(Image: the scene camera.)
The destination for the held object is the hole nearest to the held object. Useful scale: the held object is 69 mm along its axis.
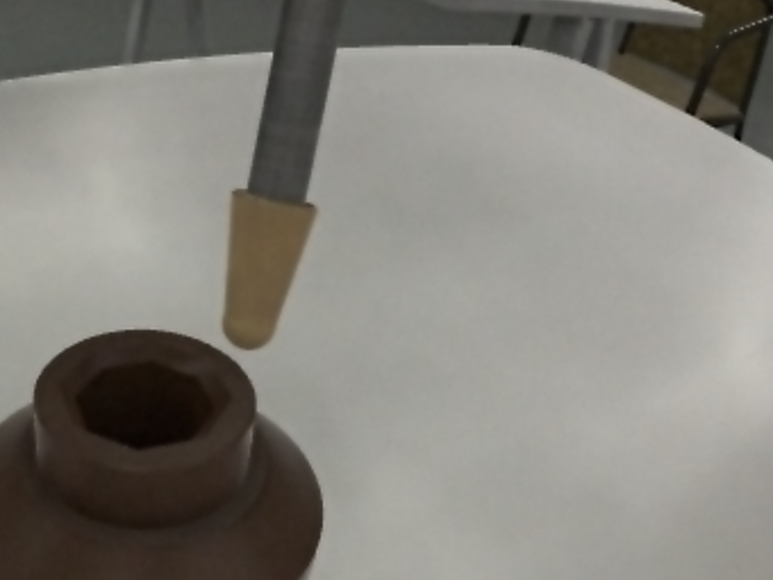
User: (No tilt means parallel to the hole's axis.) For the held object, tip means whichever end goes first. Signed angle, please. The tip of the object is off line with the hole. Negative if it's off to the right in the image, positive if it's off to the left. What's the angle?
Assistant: 6°
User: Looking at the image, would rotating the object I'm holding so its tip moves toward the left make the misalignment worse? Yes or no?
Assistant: Yes
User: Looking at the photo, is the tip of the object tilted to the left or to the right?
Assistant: To the left.
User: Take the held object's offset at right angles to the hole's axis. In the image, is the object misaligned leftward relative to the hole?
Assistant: No
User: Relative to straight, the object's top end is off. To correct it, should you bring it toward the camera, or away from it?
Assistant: toward
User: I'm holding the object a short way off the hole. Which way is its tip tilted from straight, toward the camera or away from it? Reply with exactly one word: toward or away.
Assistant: toward
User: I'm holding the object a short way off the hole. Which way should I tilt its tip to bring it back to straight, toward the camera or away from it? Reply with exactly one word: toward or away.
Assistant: away
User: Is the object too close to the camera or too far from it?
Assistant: Too close
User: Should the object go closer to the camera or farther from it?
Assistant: Farther
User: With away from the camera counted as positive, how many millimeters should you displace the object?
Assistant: 5 mm
